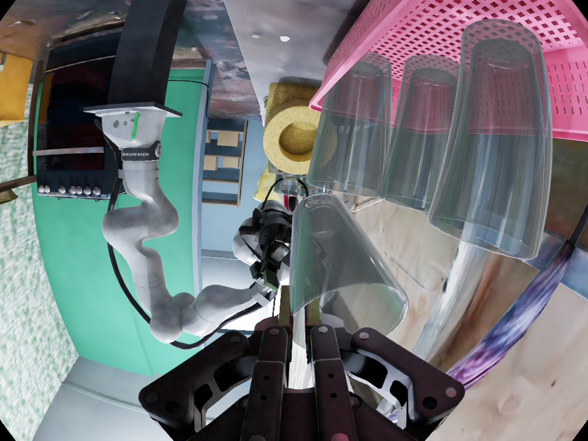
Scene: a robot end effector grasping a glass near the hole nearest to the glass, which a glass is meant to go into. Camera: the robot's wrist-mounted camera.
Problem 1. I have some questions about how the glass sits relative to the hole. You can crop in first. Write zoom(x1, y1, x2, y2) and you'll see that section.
zoom(200, 10, 540, 350)
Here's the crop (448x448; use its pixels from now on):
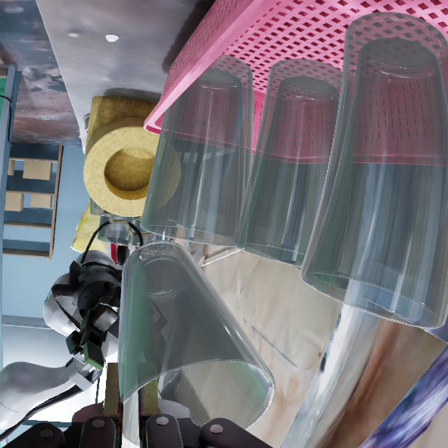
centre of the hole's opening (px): [133, 174]
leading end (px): [159, 272]
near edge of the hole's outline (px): [124, 147]
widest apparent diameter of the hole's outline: 58 px
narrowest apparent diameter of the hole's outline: 53 px
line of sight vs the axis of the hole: 22°
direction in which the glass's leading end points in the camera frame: [-0.06, -0.53, 0.84]
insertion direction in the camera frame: [-0.09, -0.63, 0.77]
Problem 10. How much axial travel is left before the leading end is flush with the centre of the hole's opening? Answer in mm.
Unclear at this size: roughly 101 to 134 mm. A closer look would help.
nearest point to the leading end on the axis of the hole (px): [153, 238]
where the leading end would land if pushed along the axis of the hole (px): [138, 200]
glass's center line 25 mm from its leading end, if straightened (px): [165, 295]
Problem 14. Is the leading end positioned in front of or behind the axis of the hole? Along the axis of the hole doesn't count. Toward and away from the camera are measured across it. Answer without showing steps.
behind
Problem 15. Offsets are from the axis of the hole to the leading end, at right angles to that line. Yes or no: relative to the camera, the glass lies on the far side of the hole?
Yes
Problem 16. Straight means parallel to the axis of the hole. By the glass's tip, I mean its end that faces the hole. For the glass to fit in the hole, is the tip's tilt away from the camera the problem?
Yes
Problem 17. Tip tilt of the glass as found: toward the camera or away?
As found, the tip is tilted 7° away from the camera.
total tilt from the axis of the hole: 7°
